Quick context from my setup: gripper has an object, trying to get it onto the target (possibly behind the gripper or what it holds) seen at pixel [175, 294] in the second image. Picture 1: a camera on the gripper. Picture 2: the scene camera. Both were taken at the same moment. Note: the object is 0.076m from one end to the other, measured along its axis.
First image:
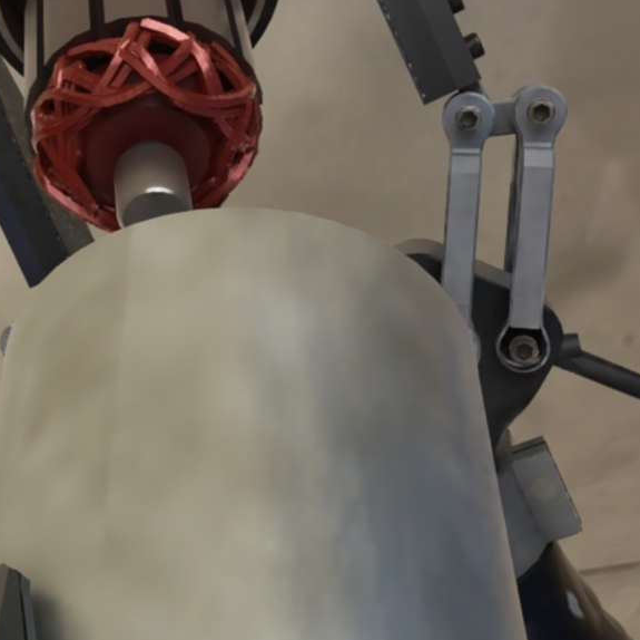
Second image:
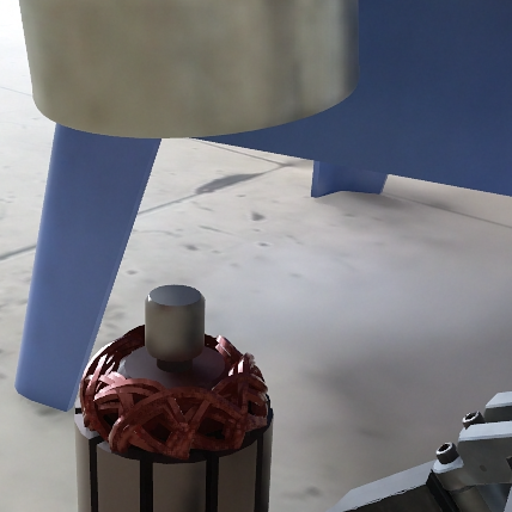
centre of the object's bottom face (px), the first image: (236, 387)
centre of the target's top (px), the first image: (155, 217)
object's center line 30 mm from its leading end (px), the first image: (235, 589)
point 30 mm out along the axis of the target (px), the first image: (171, 359)
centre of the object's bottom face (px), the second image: (197, 83)
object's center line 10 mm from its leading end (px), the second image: (192, 28)
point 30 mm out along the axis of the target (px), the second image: (176, 142)
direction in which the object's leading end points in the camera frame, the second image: [0.05, 0.88, 0.47]
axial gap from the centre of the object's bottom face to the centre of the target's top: 39.2 mm
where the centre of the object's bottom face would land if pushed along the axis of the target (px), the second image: (194, 279)
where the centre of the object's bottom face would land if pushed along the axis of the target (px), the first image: (204, 194)
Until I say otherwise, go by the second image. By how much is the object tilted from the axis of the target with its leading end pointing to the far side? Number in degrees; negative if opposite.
+4
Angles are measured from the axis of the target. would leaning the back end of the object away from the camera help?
yes
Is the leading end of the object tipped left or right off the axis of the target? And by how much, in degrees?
right, 6°
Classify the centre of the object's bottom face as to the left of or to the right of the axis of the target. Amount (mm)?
right, 3.7 mm
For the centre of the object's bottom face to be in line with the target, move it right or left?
left
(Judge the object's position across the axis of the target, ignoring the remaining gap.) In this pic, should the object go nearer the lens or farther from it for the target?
Nearer
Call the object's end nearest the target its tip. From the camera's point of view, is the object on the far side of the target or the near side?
The far side
